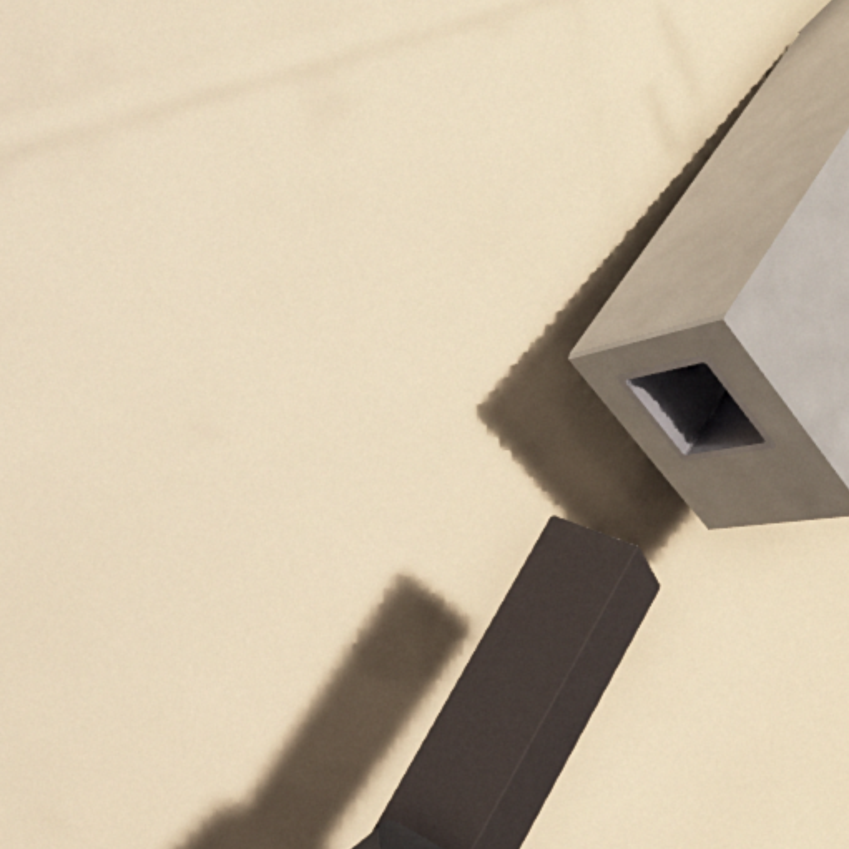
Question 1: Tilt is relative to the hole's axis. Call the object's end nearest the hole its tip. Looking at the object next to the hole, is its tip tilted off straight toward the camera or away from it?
Its tip is tilted off toward the camera.
